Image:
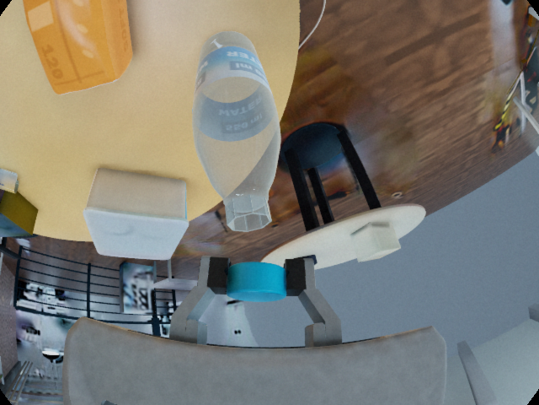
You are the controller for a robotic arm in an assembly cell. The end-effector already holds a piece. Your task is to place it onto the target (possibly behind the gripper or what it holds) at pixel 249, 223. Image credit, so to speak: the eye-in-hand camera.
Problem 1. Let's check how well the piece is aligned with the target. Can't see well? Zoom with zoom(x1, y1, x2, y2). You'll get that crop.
zoom(170, 180, 320, 330)
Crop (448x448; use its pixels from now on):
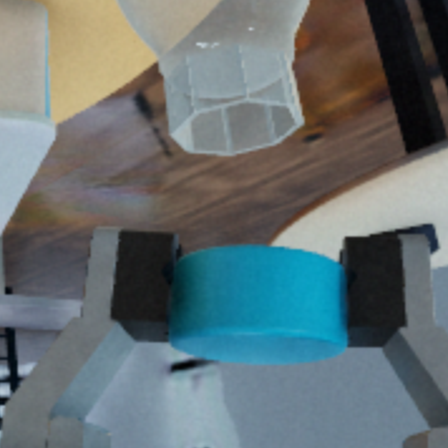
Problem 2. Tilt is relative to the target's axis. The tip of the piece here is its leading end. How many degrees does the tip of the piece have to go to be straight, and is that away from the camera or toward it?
6°, toward the camera
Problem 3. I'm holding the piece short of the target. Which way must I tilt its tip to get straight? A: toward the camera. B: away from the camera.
A
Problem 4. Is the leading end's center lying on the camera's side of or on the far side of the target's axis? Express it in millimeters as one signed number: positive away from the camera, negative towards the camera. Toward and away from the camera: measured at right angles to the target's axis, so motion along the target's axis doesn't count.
+4.1
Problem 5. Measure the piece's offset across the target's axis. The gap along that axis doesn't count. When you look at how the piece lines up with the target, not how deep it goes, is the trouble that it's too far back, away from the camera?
Yes
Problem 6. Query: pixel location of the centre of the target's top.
(238, 129)
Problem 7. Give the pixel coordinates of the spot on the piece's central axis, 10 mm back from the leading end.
(258, 324)
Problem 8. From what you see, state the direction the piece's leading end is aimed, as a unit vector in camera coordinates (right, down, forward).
[0.01, -0.83, 0.56]
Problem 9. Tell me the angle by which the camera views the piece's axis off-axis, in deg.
73°
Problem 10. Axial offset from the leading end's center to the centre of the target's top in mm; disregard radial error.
26.3 mm
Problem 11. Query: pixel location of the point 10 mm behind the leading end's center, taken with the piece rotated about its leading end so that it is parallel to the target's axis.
(269, 324)
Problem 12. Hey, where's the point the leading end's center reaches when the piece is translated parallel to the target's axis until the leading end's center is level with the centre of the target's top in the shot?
(237, 138)
